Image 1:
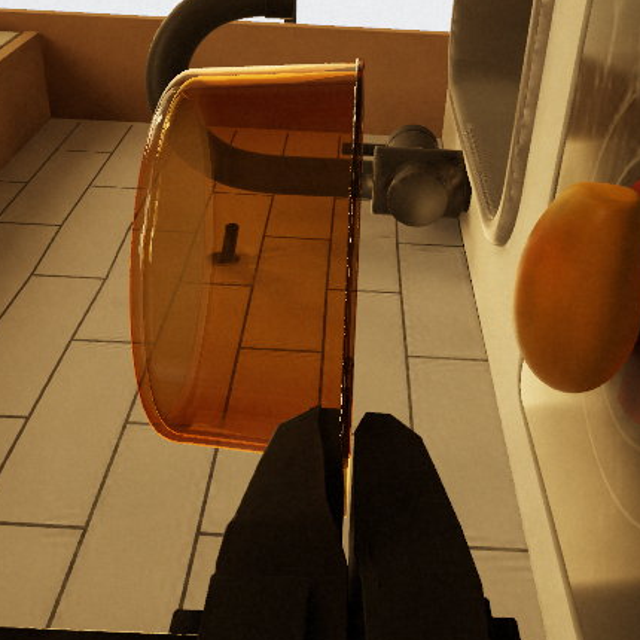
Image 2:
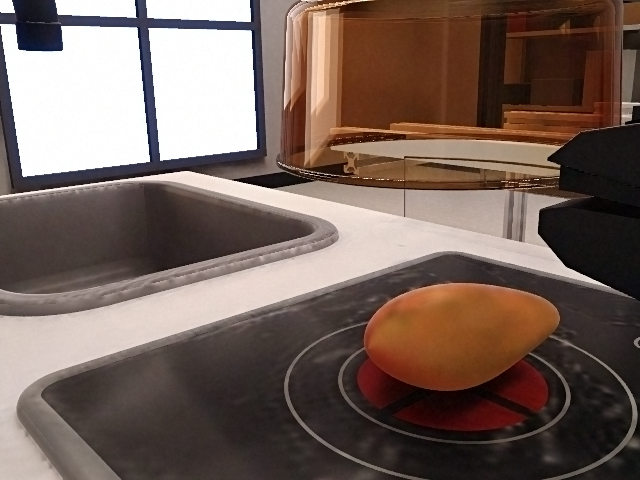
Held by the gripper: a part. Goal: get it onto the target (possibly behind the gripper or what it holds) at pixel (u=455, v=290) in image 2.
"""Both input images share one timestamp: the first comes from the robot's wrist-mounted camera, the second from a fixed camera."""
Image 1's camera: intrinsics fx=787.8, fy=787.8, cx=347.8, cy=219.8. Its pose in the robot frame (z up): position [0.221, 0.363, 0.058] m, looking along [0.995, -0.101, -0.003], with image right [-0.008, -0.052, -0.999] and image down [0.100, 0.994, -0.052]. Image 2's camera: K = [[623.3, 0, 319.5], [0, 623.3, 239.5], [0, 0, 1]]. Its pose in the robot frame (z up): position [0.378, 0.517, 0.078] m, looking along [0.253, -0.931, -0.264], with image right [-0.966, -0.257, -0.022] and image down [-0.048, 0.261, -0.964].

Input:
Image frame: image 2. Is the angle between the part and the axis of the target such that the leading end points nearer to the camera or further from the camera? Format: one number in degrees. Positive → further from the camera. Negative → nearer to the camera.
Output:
1

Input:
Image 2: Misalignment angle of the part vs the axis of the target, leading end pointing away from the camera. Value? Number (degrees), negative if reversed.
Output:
1

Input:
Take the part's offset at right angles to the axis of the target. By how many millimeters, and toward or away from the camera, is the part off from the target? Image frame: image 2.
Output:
6 mm away from the camera.

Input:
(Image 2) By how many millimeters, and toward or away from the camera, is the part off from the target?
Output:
6 mm away from the camera.

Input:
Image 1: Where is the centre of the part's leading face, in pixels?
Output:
[355, 260]

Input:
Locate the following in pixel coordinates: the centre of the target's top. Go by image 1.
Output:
[516, 295]

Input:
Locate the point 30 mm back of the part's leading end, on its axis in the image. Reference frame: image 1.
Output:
[214, 254]

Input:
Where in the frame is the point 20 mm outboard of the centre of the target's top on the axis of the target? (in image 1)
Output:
[420, 290]

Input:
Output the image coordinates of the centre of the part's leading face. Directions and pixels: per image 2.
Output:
[441, 158]

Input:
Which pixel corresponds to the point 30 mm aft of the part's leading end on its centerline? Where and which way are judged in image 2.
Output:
[445, 35]

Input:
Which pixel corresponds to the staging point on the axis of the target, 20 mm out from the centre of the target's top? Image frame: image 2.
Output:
[457, 215]

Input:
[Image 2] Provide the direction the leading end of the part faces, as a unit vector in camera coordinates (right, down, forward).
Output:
[0.03, 0.96, 0.27]

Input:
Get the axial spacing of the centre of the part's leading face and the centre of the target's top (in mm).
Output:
34 mm

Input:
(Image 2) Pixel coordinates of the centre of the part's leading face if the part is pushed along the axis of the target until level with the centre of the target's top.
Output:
[438, 282]

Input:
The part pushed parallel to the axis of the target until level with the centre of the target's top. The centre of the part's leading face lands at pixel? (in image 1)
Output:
[512, 268]
